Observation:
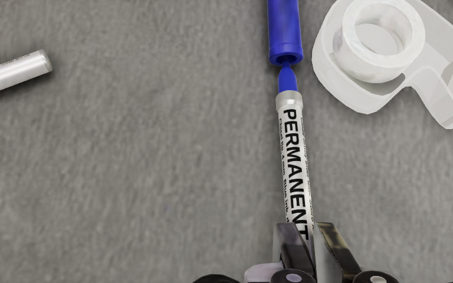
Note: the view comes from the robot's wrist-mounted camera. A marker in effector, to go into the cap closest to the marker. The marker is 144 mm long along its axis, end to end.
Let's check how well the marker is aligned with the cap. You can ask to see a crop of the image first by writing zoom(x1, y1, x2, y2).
zoom(250, 20, 350, 120)
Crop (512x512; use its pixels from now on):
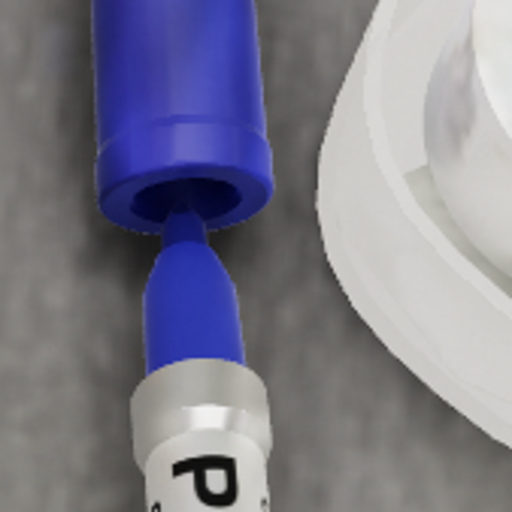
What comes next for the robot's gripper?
Tilt the marker's tail end 20° away from the camera, pivoting on its leading end. Then guide it straight in.
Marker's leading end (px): x=181, y=206
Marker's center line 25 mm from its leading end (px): x=200, y=420
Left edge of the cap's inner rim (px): x=131, y=206
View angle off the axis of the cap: 66°
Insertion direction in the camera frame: [-0.03, -0.97, 0.25]
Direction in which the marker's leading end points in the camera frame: [0.01, -0.83, 0.56]
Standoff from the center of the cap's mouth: 0 mm
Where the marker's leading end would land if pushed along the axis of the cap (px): x=180, y=201
